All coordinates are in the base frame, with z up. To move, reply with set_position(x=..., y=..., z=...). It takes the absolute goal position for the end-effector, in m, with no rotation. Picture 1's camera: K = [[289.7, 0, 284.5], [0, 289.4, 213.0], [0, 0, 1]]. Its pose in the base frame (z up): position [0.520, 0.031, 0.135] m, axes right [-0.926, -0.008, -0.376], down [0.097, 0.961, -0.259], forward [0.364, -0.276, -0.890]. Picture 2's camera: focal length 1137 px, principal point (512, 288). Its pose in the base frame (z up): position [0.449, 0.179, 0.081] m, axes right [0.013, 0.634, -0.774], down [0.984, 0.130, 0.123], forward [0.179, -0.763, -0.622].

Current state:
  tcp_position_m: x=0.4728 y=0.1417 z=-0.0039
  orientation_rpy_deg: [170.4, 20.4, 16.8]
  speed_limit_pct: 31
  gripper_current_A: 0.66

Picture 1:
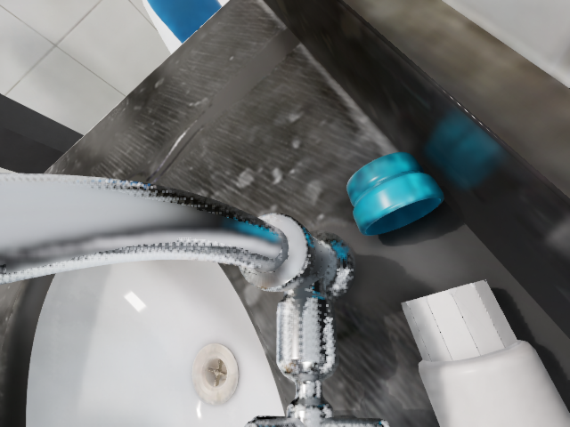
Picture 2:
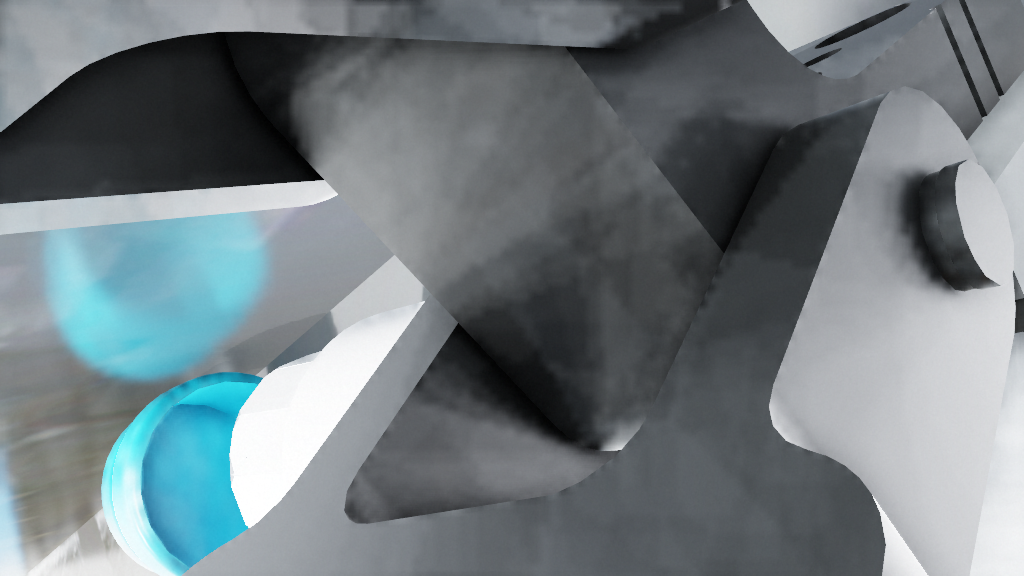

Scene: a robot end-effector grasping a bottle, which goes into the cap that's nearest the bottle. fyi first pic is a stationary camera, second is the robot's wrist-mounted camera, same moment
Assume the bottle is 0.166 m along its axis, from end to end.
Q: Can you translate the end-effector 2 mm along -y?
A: set_position(x=0.4728, y=0.1397, z=-0.0039)
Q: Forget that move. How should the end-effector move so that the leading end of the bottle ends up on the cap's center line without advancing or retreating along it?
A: set_position(x=0.4730, y=0.1418, z=-0.0036)
